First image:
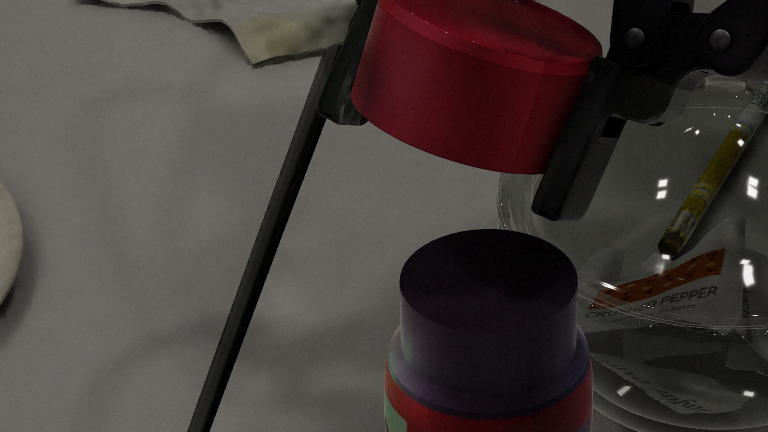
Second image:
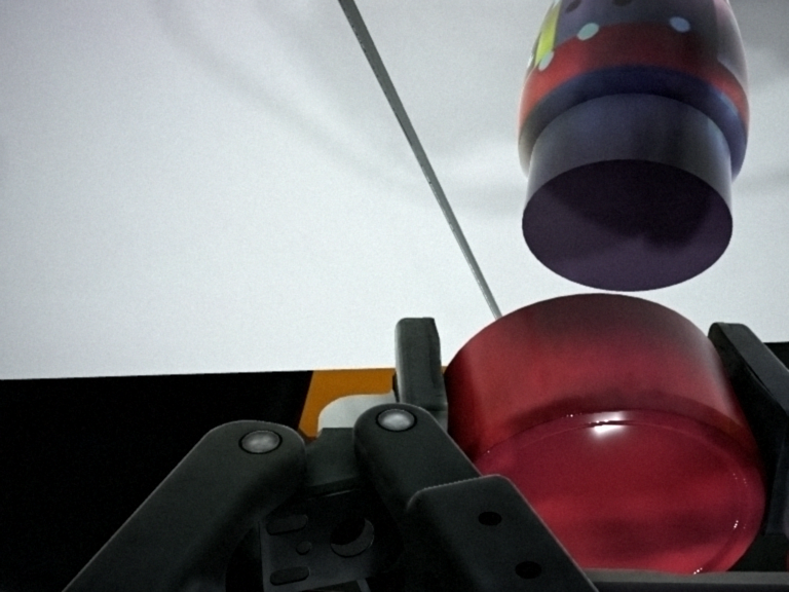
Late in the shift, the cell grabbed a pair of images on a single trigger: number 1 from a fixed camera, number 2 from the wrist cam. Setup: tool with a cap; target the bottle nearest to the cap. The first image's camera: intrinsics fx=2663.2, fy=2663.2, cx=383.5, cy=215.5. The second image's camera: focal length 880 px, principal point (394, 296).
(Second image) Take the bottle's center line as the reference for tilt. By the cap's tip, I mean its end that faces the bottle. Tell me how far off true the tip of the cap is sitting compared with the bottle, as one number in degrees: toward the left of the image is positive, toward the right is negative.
11°
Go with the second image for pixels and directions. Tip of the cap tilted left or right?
Left
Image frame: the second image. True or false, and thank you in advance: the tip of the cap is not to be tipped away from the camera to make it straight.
True
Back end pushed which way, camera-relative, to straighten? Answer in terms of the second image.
Away from the camera.
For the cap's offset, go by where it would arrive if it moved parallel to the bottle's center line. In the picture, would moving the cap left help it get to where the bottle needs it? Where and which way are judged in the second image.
No
